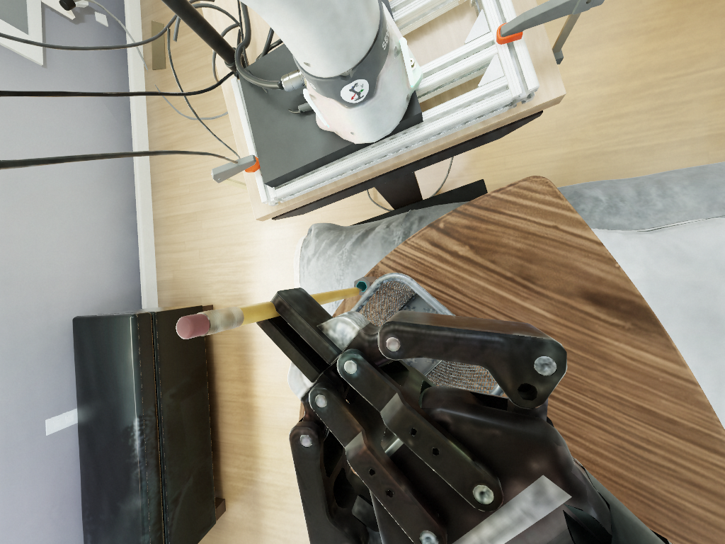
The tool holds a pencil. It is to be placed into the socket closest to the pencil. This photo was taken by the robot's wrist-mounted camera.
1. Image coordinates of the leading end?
[361, 290]

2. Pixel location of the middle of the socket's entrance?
[361, 286]

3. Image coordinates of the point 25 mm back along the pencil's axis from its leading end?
[352, 292]

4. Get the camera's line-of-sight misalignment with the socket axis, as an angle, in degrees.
18.3

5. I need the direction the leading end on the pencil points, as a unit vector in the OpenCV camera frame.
[0.31, 0.00, 0.95]

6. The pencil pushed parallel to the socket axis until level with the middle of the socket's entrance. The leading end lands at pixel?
[364, 289]

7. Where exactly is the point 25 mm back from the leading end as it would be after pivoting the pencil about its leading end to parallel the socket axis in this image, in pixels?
[352, 291]

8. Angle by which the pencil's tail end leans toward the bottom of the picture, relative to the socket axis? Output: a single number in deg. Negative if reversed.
0.4

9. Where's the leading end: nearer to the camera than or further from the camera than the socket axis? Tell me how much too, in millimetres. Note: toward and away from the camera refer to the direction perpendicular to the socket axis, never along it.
2.0 mm nearer

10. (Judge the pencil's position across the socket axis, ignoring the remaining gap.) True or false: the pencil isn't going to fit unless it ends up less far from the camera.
False
